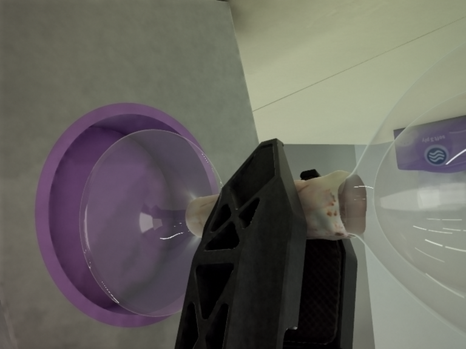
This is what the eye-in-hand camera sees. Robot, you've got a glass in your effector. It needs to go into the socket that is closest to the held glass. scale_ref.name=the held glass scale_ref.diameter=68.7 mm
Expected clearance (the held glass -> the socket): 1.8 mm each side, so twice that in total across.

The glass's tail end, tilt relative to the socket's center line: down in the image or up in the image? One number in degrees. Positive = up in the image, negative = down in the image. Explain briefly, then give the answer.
Leading end at [163, 220]
50 mm back along its center line: [269, 212]
If it were straight, that would be at [270, 213]
The difference has a component of 1.0 px up in the image
At about 3.35 px/mm, that's 1.0 / 3.35 = 0.3 mm
Its tail end leans asin(0.3 / 50) = 0° that way
=> 0
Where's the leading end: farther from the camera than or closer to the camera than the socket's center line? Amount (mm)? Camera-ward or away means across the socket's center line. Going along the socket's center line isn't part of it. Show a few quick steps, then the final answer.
Leading end at [163, 220], socket at [144, 211]
Gap along the axis ≈ 1.3 mm
Pushed straight in, it lands at [161, 220]
Its miss has a component of 15.7 px farther from the camera
Scale that way ≈ 2.17 px/mm
Offset = 15.7 / 2.17 = 7.2 mm
=> farther, 7.2 mm
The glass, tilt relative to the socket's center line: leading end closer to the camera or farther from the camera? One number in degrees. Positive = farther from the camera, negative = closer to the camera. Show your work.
Leading end at [163, 220]
50 mm back along its center line: [269, 212]
If it were straight, that would be at [270, 213]
The difference has a component of 0.7 px closer to the camera
At about 2.03 px/mm, that's 0.7 / 2.03 = 0.3 mm
Its tail end leans asin(0.3 / 50) = 0° that way
=> 0
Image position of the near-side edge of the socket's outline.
[48, 218]
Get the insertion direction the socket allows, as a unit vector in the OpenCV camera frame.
[-0.74, 0.11, 0.66]
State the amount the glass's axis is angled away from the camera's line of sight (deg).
39°
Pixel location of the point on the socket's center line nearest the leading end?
[147, 211]
